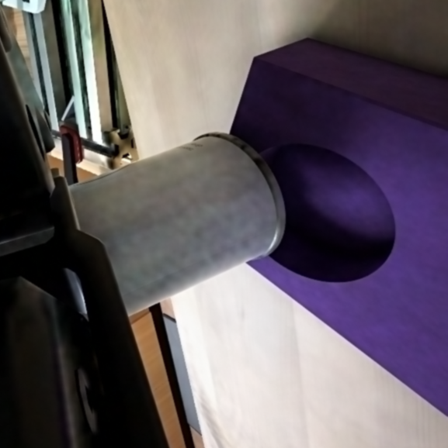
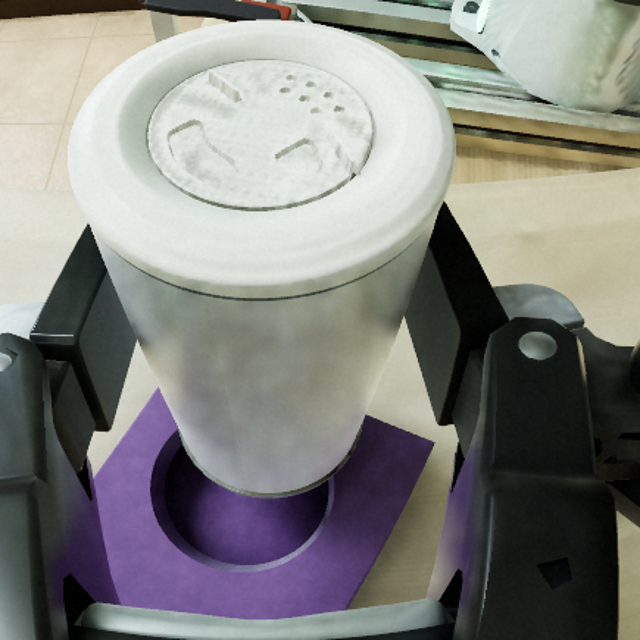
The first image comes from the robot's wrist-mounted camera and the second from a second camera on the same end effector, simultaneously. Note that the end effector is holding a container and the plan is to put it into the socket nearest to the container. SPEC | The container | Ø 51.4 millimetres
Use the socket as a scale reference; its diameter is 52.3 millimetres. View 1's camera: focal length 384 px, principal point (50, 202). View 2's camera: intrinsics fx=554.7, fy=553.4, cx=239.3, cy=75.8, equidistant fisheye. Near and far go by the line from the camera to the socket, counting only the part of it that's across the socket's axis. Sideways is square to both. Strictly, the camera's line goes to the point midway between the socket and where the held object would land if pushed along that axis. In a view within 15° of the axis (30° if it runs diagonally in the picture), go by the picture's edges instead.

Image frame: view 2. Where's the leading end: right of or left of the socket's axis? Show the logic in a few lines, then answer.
Leading end at (270, 412), socket at (241, 488)
Gap along the axis ≈ 9.4 mm
Pushed straight in, it lands at (271, 417)
Its miss has a component of 30.4 px right
Scale that way ≈ 3.49 px/mm
Offset = 30.4 / 3.49 = 8.7 mm
Answer: Right

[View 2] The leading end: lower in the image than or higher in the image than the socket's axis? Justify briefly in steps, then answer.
Leading end at (270, 412), socket at (241, 488)
Gap along the axis ≈ 9.4 mm
Pushed straight in, it lands at (271, 417)
Its miss has a component of 69.8 px up in the image
Scale that way ≈ 3.21 px/mm
Offset = 69.8 / 3.21 = 21.7 mm
Answer: Higher

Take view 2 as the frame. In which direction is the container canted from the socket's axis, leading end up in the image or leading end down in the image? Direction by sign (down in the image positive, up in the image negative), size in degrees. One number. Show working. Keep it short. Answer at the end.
Leading end at (270, 412)
50 mm back along its center line: (268, 334)
If it were straight, that would be at (264, 372)
The difference has a component of 38.4 px up in the image
At about 4.58 px/mm, that's 38.4 / 4.58 = 8.4 mm
Its tail end leans asin(8.4 / 50) = 10° that way, so its leading end points down in the image
Answer: 10

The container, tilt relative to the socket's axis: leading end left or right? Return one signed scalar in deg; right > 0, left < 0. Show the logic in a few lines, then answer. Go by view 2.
Leading end at (270, 412)
50 mm back along its center line: (268, 334)
If it were straight, that would be at (264, 372)
The difference has a component of 4.6 px right
At about 4.98 px/mm, that's 4.6 / 4.98 = 0.9 mm
Its tail end leans asin(0.9 / 50) = 1° that way, so its leading end points left
Answer: -1
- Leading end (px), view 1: (228, 196)
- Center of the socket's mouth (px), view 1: (303, 214)
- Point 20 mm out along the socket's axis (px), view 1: (266, 238)
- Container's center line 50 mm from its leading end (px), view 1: (114, 242)
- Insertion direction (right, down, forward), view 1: [0.85, -0.38, 0.37]
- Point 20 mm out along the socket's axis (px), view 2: (235, 485)
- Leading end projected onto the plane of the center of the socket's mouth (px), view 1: (244, 187)

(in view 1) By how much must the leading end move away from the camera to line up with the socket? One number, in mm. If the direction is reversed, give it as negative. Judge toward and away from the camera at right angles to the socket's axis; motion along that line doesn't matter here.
-13.4

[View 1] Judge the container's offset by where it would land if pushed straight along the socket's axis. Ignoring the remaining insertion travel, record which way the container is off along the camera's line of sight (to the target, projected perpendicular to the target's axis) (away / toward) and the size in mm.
Away, 13.4 mm
